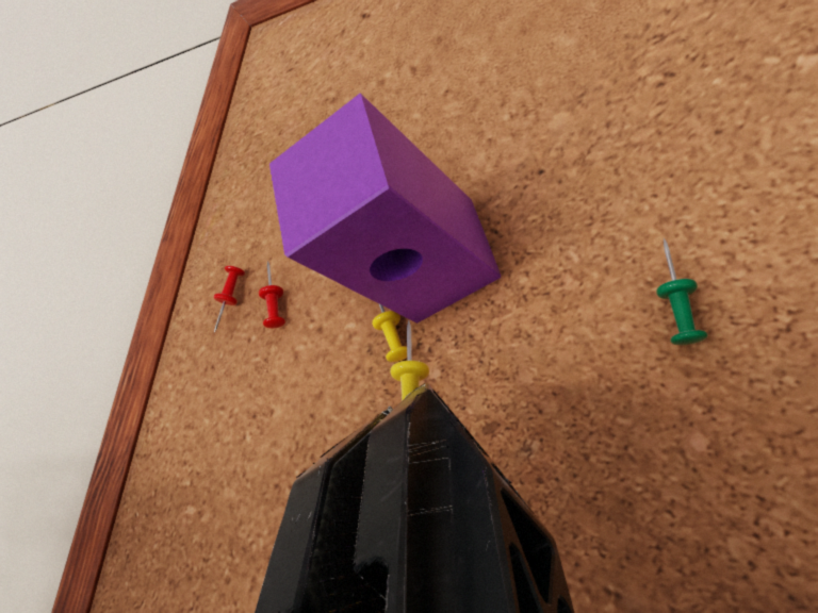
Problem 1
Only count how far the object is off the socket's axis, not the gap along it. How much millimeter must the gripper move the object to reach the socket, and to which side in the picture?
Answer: 1 mm to the right
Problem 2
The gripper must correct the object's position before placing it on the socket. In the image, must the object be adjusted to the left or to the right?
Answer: To the right
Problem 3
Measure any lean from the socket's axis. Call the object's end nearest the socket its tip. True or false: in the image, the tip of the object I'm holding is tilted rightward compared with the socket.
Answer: True
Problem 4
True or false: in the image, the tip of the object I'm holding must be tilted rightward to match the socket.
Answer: False
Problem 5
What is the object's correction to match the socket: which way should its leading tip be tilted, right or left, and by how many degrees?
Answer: Left, 12.6 degrees
